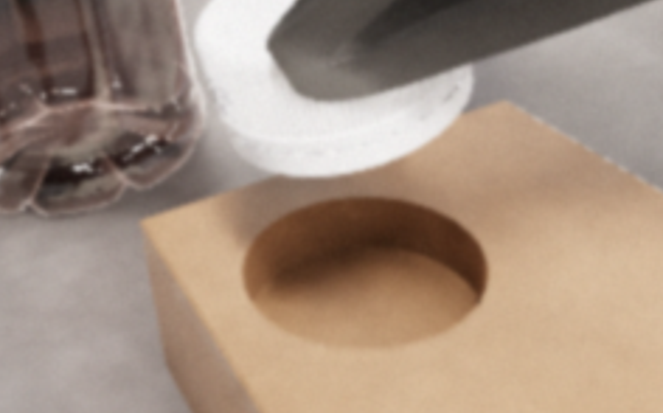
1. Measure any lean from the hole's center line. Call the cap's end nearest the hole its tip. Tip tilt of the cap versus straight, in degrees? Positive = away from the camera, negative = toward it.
+4°
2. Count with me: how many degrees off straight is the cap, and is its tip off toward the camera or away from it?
4 degrees, away from the camera.
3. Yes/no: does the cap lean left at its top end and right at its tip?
yes
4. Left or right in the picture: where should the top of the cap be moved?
Right
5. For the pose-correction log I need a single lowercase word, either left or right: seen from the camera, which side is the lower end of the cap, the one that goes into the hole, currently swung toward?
right
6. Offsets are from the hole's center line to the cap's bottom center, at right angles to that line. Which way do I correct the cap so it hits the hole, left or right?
right
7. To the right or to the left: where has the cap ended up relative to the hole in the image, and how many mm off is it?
To the left, 0.8 mm
